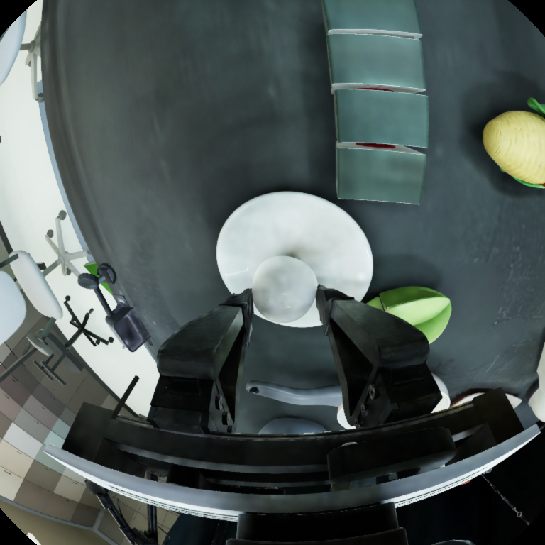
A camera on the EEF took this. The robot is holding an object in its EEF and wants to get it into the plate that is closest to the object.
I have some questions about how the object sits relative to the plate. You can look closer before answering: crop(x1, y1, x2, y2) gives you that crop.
crop(100, 100, 390, 390)
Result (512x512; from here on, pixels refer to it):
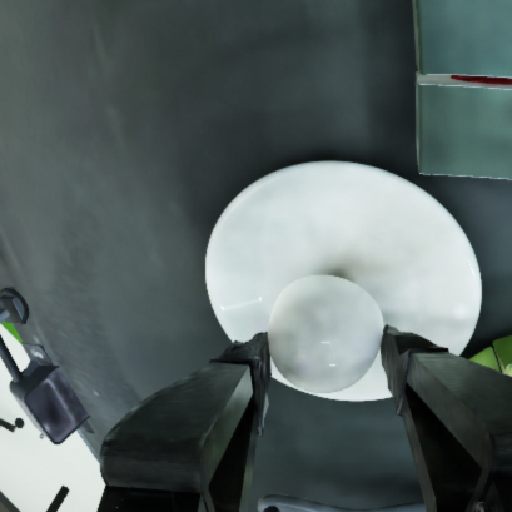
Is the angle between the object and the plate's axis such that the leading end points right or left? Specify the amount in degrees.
0.4° right
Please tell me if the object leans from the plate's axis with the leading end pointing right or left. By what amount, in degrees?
0.4° right
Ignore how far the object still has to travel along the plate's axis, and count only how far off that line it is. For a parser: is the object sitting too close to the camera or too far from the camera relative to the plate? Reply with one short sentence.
It is too far from the camera.
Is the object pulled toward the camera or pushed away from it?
pushed
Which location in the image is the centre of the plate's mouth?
[335, 302]
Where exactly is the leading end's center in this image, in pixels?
[328, 321]
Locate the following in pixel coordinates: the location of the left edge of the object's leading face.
[275, 306]
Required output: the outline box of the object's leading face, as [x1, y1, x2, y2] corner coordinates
[274, 273, 383, 363]
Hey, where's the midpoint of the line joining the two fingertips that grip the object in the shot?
[326, 337]
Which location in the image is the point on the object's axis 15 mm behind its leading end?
[319, 349]
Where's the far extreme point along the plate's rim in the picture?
[310, 386]
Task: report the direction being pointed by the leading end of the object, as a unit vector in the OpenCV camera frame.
[0.22, -0.56, 0.80]
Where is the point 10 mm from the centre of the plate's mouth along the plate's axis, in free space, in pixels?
[330, 318]
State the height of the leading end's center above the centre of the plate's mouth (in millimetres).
7.5
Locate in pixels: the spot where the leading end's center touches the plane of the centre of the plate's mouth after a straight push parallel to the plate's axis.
[331, 309]
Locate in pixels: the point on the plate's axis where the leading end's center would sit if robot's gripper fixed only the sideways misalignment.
[332, 314]
